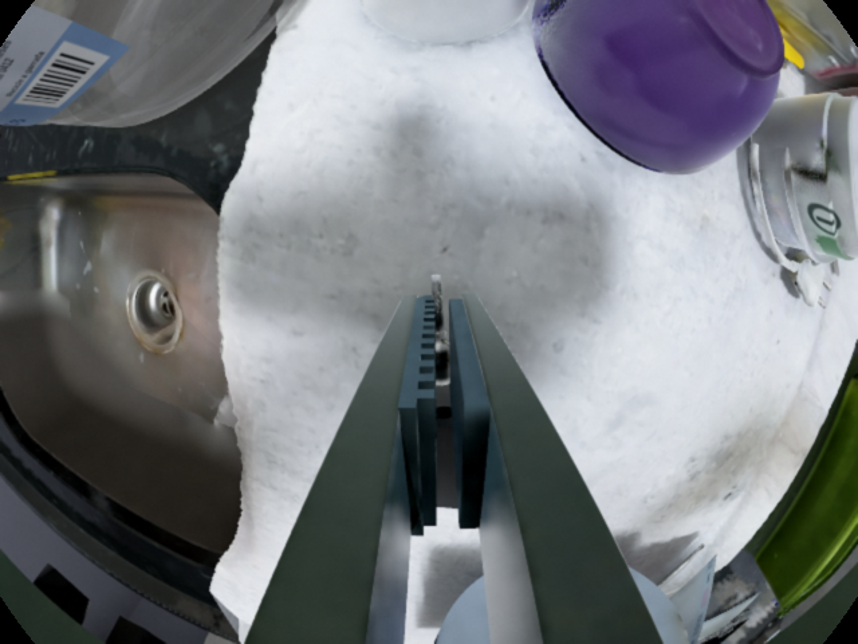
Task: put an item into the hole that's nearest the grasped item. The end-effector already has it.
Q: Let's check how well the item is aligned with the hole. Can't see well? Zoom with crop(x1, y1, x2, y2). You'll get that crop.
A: crop(340, 270, 580, 510)
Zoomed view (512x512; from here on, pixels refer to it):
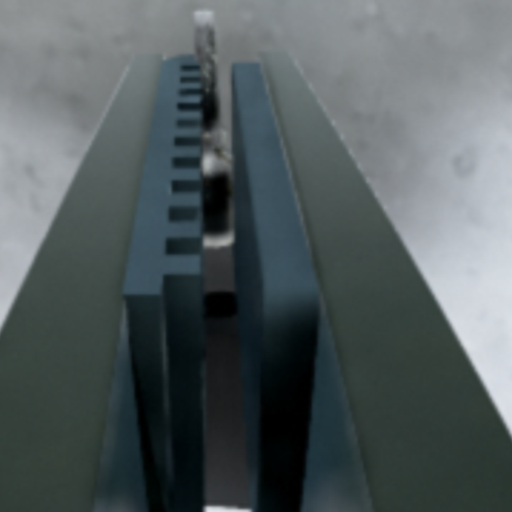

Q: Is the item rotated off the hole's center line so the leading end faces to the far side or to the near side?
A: far side
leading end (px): [214, 241]
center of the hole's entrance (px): [219, 304]
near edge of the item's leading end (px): [215, 253]
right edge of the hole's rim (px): [247, 302]
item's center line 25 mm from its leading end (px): [204, 28]
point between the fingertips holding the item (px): [213, 156]
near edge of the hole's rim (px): [220, 318]
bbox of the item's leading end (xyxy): [190, 230, 238, 253]
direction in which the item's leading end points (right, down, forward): [0.05, 0.95, 0.30]

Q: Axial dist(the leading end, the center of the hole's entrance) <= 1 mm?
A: no
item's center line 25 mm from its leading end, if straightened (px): [203, 26]
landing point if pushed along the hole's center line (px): [217, 296]
